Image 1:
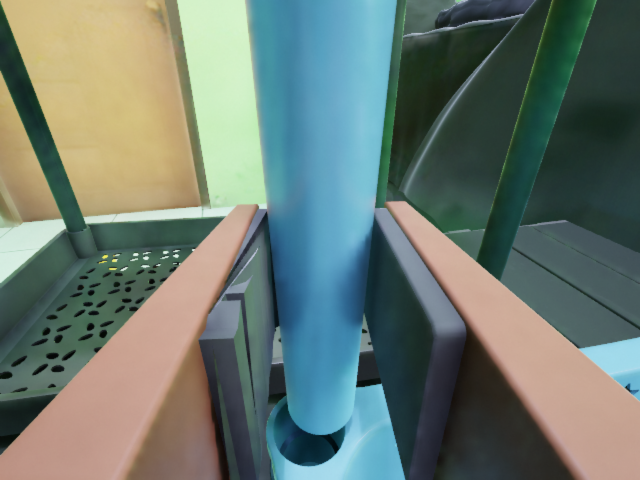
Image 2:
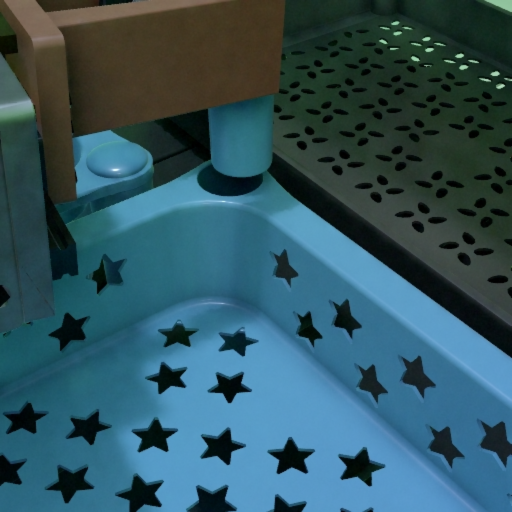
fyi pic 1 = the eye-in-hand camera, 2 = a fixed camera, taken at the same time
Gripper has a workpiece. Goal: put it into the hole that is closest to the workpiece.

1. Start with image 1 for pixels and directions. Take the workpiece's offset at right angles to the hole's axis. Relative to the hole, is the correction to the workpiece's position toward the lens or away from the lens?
Toward the lens
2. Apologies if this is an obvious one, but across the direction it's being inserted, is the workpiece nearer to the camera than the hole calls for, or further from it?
further
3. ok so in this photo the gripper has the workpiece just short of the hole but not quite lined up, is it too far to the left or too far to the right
too far to the right
